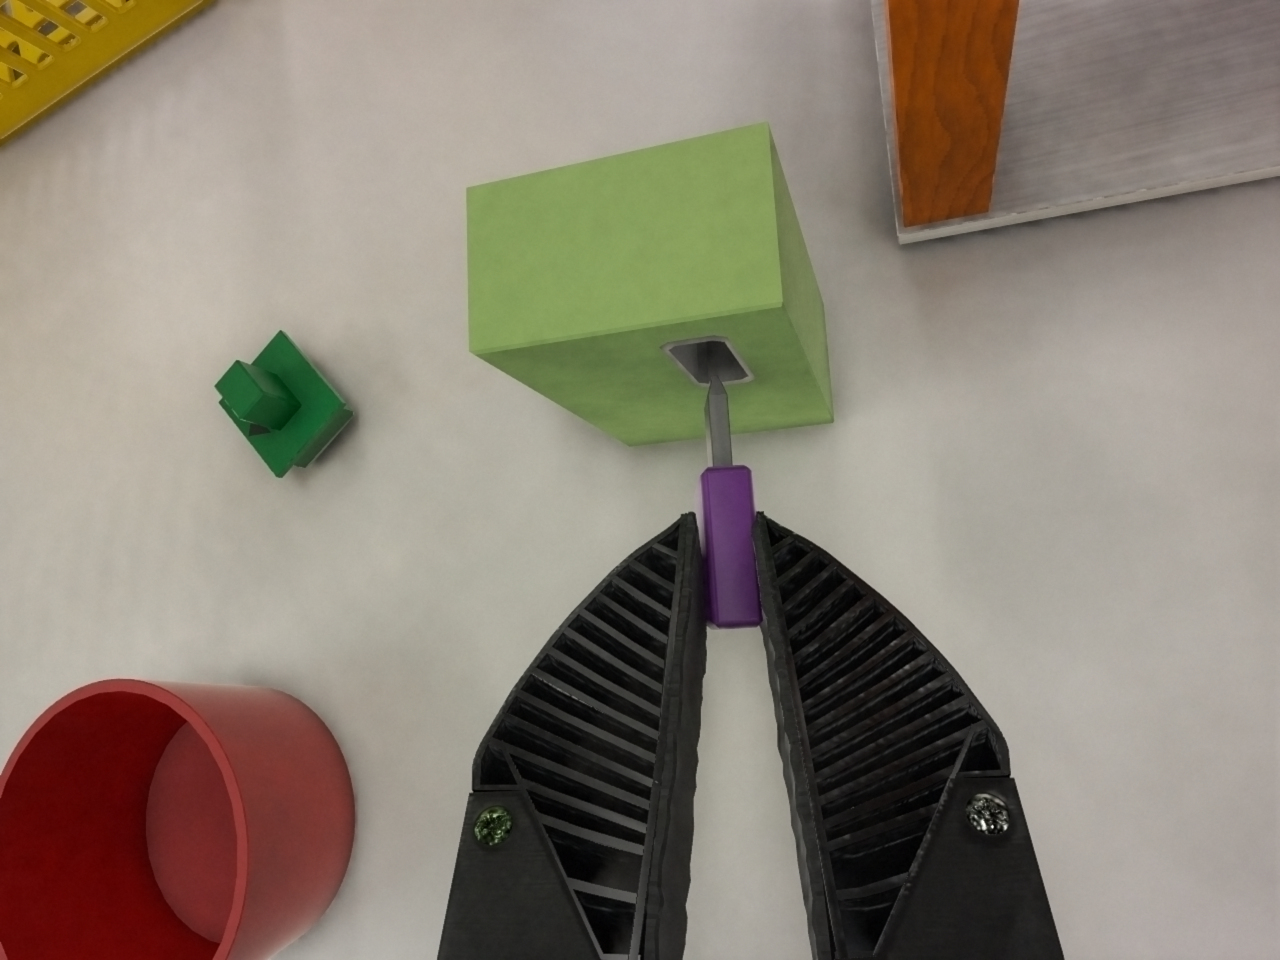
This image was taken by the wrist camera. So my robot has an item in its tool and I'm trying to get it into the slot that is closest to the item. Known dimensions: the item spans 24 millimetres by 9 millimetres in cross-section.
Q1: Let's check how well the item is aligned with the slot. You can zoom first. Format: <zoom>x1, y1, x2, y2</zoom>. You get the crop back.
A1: <zoom>520, 220, 920, 620</zoom>
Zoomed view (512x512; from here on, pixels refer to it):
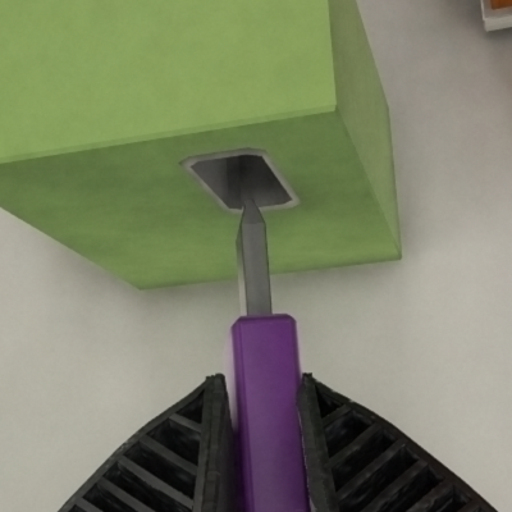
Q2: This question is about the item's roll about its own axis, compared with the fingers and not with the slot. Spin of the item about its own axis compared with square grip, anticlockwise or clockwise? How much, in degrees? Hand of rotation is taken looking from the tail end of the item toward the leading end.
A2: 7 degrees clockwise
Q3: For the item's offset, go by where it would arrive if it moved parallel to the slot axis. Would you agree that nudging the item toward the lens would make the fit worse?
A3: No
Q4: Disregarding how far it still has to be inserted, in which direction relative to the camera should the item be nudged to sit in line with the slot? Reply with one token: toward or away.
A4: toward
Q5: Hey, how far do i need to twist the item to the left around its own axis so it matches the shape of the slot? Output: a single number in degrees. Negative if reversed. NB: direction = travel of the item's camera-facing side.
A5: 17
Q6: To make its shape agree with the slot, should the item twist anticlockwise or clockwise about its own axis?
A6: anticlockwise
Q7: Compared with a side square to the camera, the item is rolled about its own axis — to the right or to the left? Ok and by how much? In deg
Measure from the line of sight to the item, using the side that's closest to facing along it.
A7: 5 degrees right
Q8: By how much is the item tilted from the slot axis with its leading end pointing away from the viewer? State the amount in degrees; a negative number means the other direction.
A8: 0
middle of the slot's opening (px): x=244, y=184
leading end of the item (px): x=248, y=205
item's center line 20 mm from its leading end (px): x=258, y=343
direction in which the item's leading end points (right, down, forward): [-0.06, -0.98, 0.17]
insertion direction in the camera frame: [-0.05, -0.98, 0.17]
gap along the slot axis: 1.6 mm
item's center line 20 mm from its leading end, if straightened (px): x=257, y=343
